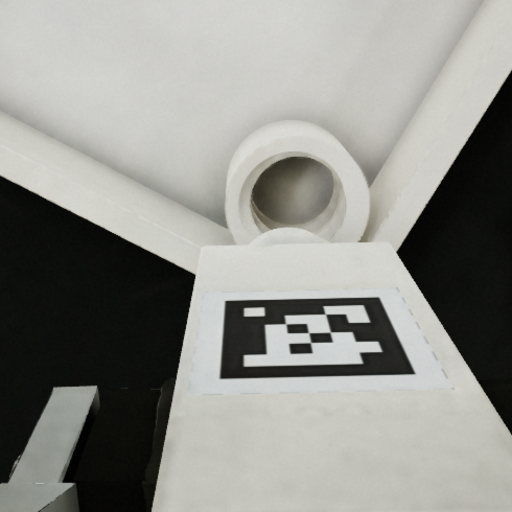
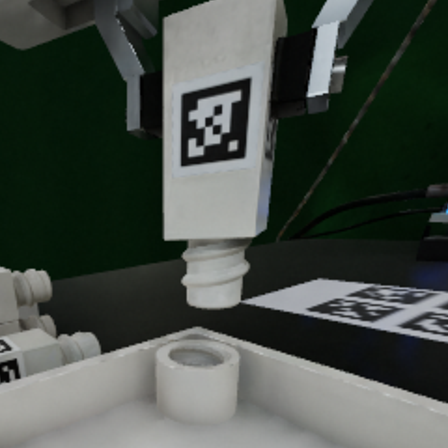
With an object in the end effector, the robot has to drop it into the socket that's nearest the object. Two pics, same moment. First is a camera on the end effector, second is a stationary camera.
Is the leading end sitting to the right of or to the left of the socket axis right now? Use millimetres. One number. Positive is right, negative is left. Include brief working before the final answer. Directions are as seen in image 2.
Leading end at (212, 302), socket at (197, 354)
Gap along the axis ≈ 18.9 mm
Pushed straight in, it lands at (210, 347)
Its miss has a component of 12.8 px right
Scale that way ≈ 2.57 px/mm
Offset = 12.8 / 2.57 = 5.0 mm
So: +5.0
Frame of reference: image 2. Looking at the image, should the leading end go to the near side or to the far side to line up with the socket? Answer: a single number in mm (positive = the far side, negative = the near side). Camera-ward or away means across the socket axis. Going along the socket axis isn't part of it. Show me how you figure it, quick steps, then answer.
Image 2: leading end at (212, 302), socket at (197, 354)
Image 1: leading end at (287, 273), socket at (294, 203)
Let g be the gap along the axis, d the offset away from image 2's camera, and s the offset to the right in image 2
s ≈ 5.0 mm
In image 2 it looks 20.6 mm out along the axis: 0.92 g + 0.39 d - 0.01 s = 20.6
In image 1 it looks 12.9 mm out along the axis: 0.27 g + 0.96 d - 0.03 s = 12.9
Solving: g = 18.9 mm, d = 8.3 mm
So: -8.3
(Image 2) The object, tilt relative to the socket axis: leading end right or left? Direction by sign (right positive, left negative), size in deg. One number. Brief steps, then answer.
Leading end at (212, 302)
50 mm back along its center line: (220, 159)
If it were straight, that would be at (219, 159)
The difference has a component of 1.2 px right
At about 3.13 px/mm, that's 1.2 / 3.13 = 0.4 mm
Its tail end leans asin(0.4 / 50) = 0° that way
So: 0
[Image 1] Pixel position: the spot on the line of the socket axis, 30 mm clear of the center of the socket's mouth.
(306, 247)
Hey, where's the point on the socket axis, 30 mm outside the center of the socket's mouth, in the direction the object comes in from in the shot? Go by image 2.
(200, 279)
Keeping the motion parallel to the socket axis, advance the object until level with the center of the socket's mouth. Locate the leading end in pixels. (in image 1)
(281, 243)
